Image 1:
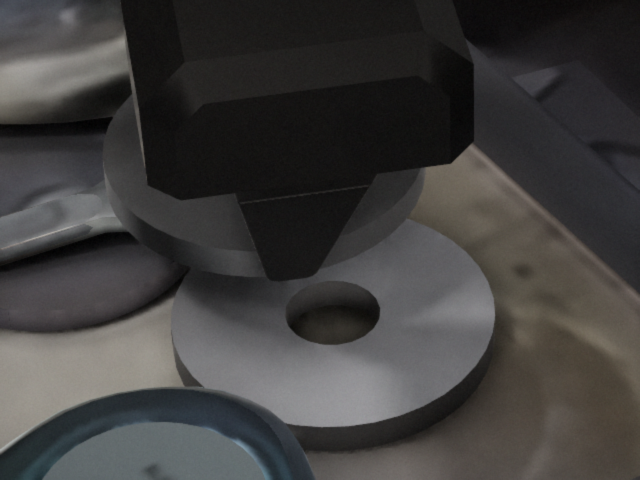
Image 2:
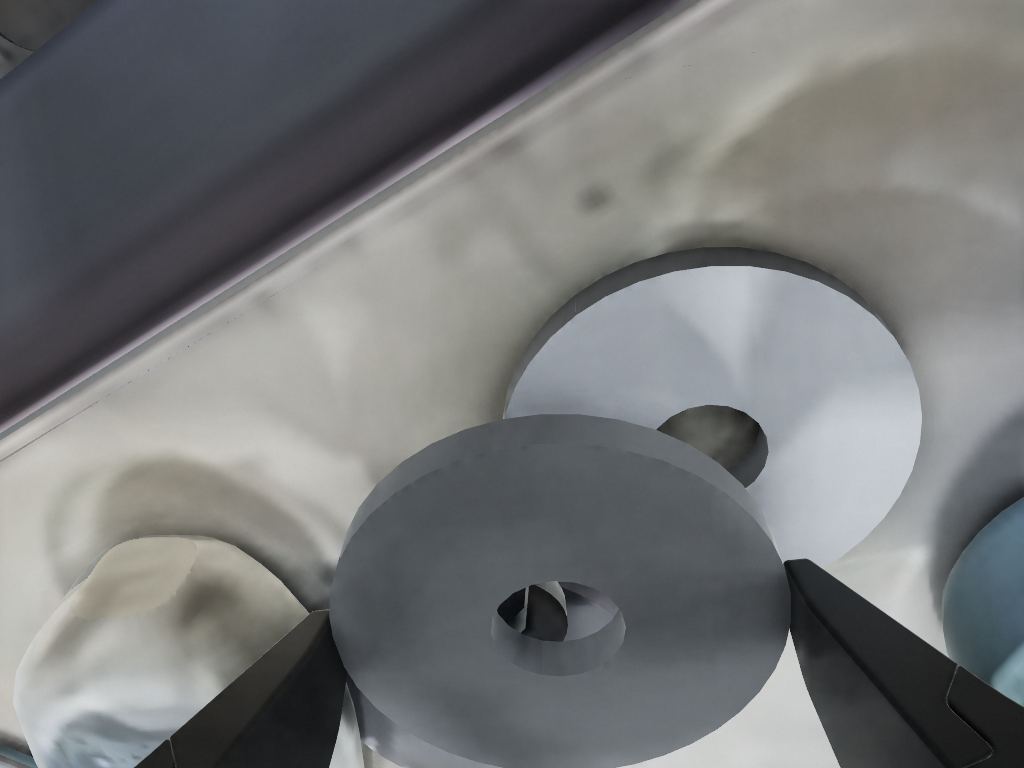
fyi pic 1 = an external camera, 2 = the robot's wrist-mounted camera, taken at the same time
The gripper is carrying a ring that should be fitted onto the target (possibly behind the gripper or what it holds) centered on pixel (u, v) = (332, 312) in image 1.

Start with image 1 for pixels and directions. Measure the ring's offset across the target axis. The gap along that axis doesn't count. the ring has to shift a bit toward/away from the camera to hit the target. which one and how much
toward, 27.3 mm

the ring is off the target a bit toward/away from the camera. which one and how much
away, 27.3 mm

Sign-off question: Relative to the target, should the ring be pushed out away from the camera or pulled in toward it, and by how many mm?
In toward the camera, 27.3 mm

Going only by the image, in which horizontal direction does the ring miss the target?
Leftward
